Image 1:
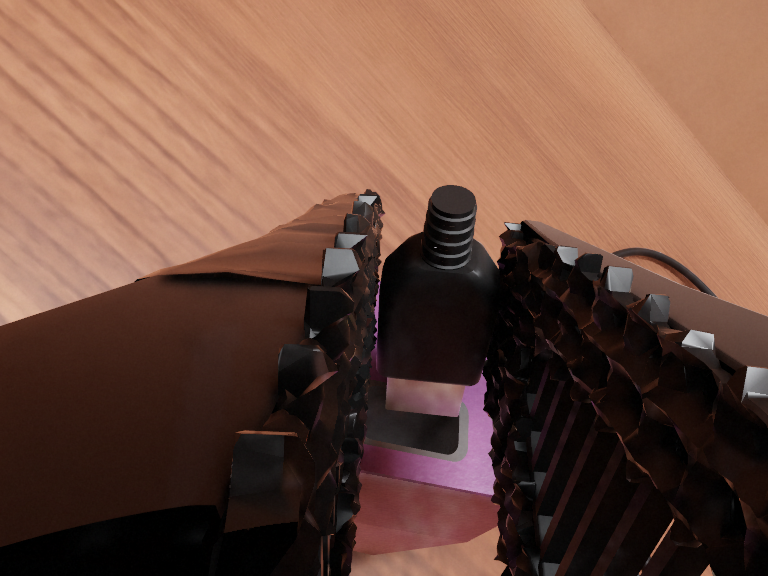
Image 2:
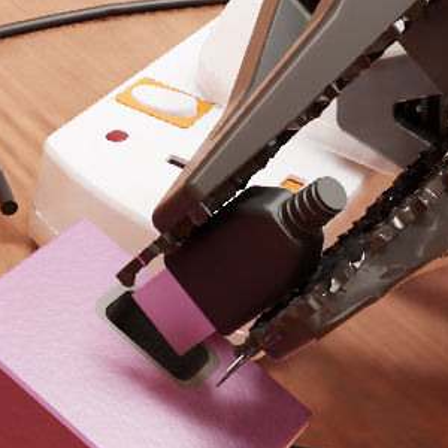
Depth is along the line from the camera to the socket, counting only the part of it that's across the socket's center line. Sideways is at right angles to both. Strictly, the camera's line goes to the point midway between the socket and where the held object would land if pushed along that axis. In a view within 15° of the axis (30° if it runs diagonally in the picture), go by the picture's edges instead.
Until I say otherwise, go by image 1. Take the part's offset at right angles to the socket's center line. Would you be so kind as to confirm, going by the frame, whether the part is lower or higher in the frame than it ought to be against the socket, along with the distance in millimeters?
Higher, 1 mm
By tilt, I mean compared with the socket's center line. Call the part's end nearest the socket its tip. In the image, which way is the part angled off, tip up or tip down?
Tip down
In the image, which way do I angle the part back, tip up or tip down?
Tip up
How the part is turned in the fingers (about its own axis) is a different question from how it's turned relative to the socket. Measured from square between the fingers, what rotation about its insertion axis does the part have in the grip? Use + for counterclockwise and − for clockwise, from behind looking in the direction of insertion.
-2°
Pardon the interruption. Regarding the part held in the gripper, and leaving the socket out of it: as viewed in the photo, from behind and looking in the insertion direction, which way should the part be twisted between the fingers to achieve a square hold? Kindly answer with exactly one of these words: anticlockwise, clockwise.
anticlockwise
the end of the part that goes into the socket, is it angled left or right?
right
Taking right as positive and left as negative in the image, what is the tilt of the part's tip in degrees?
13°
